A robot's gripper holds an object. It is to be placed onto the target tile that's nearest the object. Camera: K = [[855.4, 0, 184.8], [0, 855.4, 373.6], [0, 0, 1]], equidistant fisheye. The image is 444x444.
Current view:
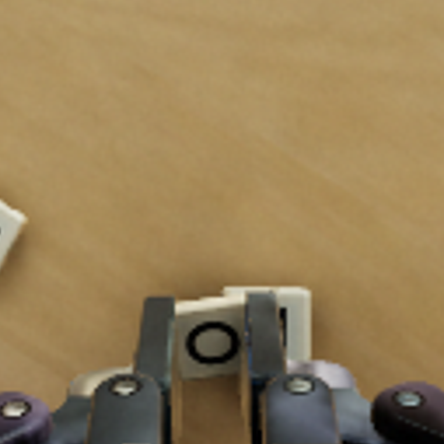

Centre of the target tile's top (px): [268, 331]
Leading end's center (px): [212, 334]
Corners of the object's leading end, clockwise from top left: [163, 303], [248, 291], [259, 364], [178, 375]
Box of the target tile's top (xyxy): [226, 290, 310, 372]
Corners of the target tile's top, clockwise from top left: [226, 290], [310, 290], [309, 372], [227, 371]
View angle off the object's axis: 29°
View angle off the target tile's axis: 12°
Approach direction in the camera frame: [0.11, -0.26, 0.96]
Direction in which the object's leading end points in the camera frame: [0.02, -0.53, 0.85]
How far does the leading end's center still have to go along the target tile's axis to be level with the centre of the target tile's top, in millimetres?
Can't tell exactly from nearly end-on: probably 0 to 19 mm. A look from the side would settle it.
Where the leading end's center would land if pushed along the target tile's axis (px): [213, 330]
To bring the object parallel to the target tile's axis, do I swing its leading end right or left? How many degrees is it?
Unclear from this view: somewhere between 17° left and 28° right. A closer look or another angle would help.
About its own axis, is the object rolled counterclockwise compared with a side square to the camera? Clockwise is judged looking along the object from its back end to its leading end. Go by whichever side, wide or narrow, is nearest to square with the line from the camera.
Yes
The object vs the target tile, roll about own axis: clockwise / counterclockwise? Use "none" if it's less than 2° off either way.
Counterclockwise
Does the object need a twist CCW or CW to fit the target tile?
It needs a 7° twist CW.
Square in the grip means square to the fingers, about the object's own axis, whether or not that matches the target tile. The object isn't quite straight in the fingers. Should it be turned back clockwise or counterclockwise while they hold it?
It should be turned back clockwise, 8 degrees.
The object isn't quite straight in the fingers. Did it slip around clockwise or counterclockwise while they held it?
It slipped around counterclockwise, 8 degrees.
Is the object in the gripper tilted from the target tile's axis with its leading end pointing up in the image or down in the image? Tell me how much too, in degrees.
Hard to tell from this view: probably between 23° up and 23° down. A closer look or another angle would help.
